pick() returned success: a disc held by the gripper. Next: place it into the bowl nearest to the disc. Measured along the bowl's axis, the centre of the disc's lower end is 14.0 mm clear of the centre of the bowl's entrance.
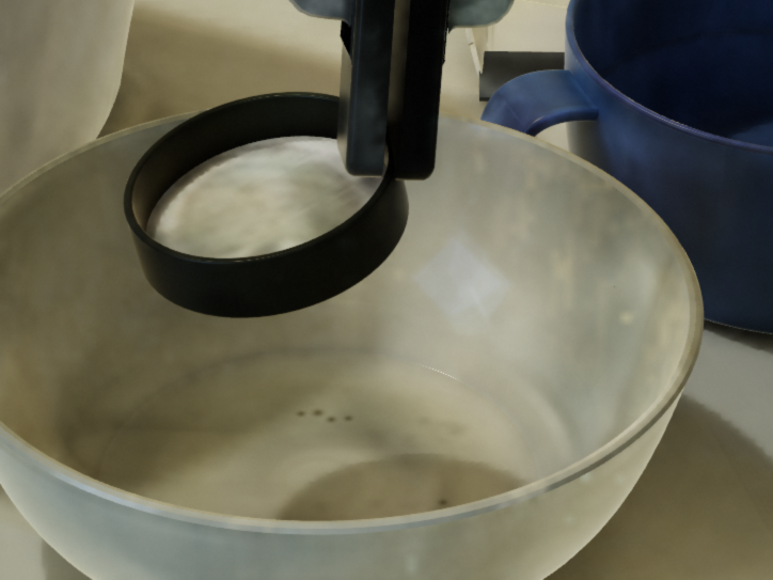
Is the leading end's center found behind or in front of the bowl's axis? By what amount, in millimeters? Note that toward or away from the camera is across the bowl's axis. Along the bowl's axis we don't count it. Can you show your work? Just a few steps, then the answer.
Leading end at (274, 230), bowl at (320, 287)
Gap along the axis ≈ 14.0 mm
Pushed straight in, it lands at (275, 295)
Its miss has a component of 7.6 px toward the viewer
Scale that way ≈ 3.05 px/mm
Offset = 7.6 / 3.05 = 2.5 mm
So: in front, 2.5 mm
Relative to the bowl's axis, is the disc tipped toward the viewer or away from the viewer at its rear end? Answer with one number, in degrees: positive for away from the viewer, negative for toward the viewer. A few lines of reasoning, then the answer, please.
If it were straight, the disc would be seen about 57° from end-on
It's seen about 53° from end-on
Its rear end leans 57 - 53 = 4° toward the viewer, so its leading end points away from the viewer
So: -4
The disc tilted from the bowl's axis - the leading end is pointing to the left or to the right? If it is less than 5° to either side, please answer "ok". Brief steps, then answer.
Leading end at (274, 230)
10 mm back along its center line: (262, 186)
If it were straight, that would be at (274, 183)
The difference has a component of 11.4 px to the left
At about 5.64 px/mm, that's 11.4 / 5.64 = 2.0 mm
Its rear end leans asin(2.0 / 10) = 12° that way, so its leading end points to the right
So: right
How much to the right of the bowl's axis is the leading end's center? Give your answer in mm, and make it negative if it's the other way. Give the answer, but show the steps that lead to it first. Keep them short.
Leading end at (274, 230), bowl at (320, 287)
Gap along the axis ≈ 14.0 mm
Pushed straight in, it lands at (275, 295)
Its miss has a component of 45.1 px to the left
Scale that way ≈ 5.46 px/mm
Offset = 45.1 / 5.46 = 8.3 mm
So: -8.3
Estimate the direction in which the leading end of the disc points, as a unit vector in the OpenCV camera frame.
[0.18, 0.77, 0.62]
